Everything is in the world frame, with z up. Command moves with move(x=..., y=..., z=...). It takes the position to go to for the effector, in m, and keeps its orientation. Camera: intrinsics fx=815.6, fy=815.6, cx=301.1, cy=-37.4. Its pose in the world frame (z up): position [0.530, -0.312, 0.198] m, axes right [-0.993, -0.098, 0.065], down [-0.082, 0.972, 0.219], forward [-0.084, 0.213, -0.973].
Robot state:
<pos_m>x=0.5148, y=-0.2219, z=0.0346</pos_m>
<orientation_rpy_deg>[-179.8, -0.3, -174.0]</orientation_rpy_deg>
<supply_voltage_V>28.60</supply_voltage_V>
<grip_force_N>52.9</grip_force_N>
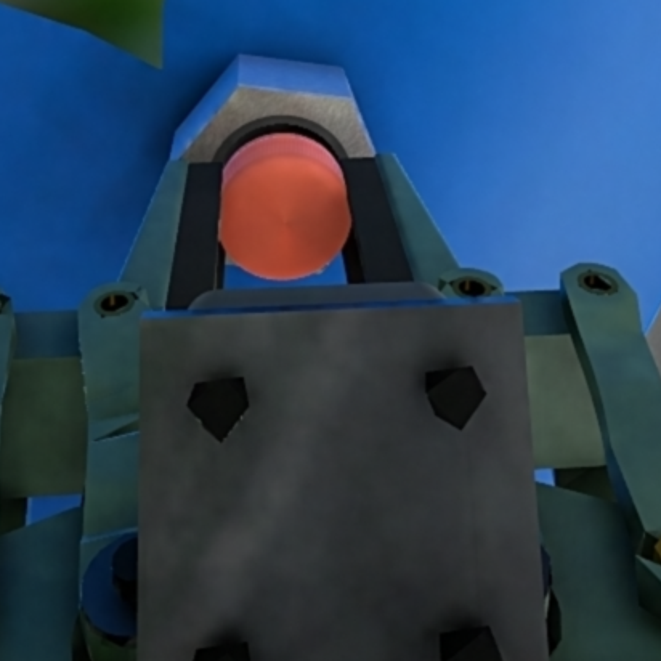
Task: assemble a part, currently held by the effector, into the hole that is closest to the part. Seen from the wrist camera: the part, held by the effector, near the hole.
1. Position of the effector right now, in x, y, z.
x=0.5148, y=-0.2219, z=0.0346
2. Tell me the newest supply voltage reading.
28.60 V
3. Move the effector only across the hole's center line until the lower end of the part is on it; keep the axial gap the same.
move(x=0.5141, y=-0.2174, z=0.0346)
